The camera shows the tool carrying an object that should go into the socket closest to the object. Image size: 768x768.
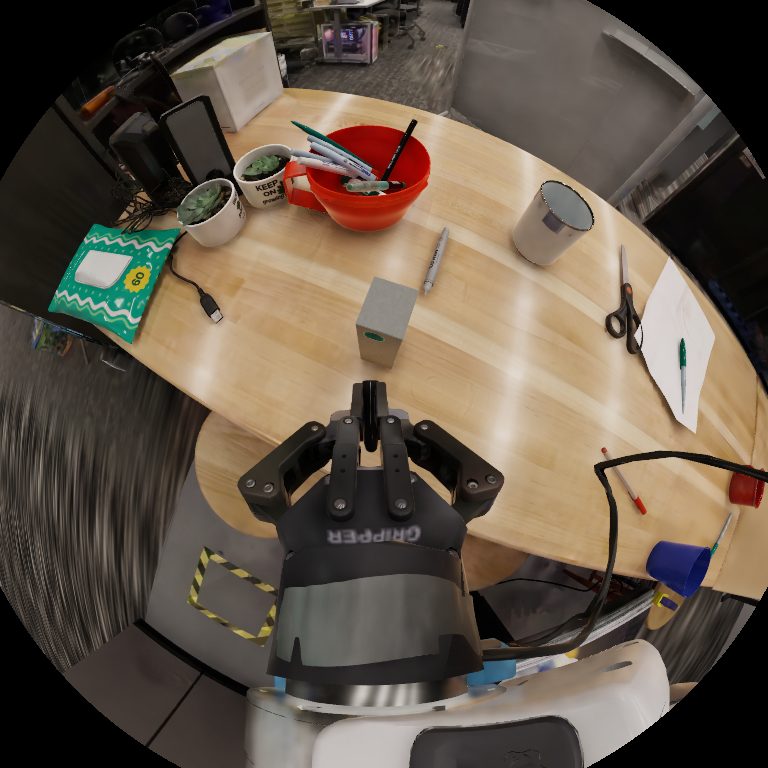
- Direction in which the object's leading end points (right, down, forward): [-0.02, -0.99, 0.10]
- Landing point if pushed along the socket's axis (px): [384, 340]
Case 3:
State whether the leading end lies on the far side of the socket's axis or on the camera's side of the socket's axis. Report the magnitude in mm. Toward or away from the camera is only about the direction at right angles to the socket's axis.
Can't tell exactly from this view: probably between 7.0 mm to the camera's side and 5.0 mm to the far side. I'd look again from closer, or from another side.
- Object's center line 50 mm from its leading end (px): [371, 451]
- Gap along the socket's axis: 31.5 mm
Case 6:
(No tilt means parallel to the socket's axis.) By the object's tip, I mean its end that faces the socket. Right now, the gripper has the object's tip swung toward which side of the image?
Left
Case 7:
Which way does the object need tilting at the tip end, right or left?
Right
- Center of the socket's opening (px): [373, 336]
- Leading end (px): [370, 381]
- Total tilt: 19.8°
